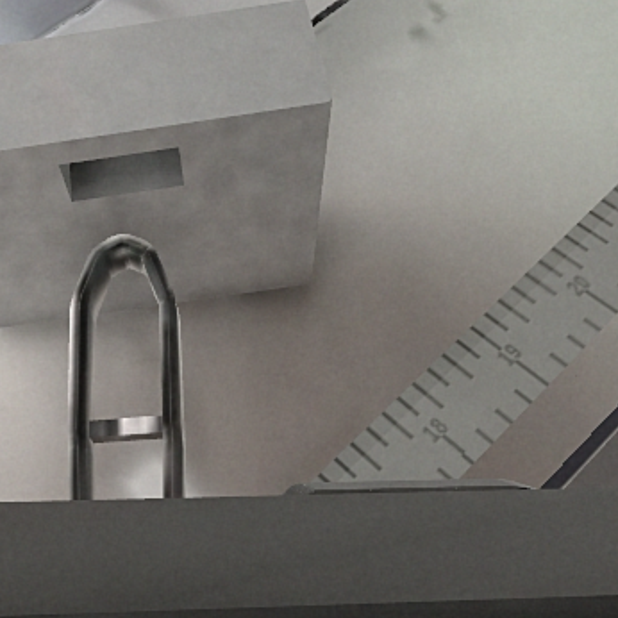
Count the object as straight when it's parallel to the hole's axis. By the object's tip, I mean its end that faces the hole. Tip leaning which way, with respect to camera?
Toward the camera.
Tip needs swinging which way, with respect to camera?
Away from the camera.
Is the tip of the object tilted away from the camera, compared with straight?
No
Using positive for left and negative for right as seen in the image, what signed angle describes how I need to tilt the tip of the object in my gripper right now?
5°
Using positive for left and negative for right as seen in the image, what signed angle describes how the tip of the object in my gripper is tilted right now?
-5°
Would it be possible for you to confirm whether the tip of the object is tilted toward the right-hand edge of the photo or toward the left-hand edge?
It is tilted toward the right-hand edge.
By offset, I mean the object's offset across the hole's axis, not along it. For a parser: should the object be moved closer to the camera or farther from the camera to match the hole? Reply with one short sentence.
It should be moved closer to the camera.
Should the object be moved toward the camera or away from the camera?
toward the camera
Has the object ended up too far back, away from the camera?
Yes
